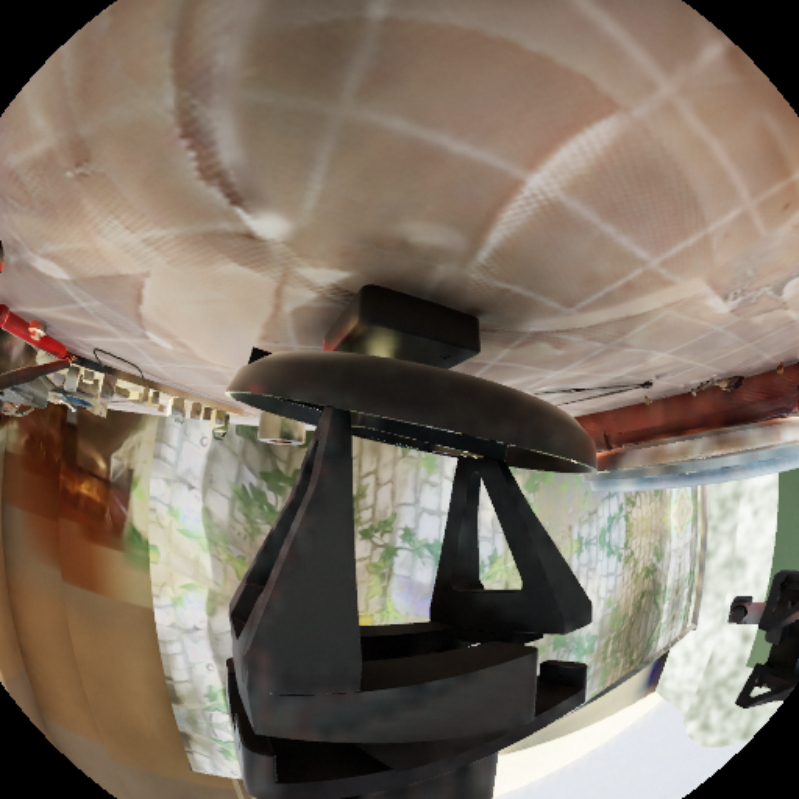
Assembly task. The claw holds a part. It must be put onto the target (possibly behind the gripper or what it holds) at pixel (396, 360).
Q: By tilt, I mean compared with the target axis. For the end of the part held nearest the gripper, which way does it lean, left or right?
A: left
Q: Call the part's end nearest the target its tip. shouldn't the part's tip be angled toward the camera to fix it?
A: no
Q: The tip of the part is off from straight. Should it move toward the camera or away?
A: away
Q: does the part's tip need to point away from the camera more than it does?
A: yes
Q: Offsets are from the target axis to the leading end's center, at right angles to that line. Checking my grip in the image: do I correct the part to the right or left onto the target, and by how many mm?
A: Left, 5.5 mm
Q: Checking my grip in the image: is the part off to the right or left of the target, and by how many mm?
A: Right, 5.5 mm
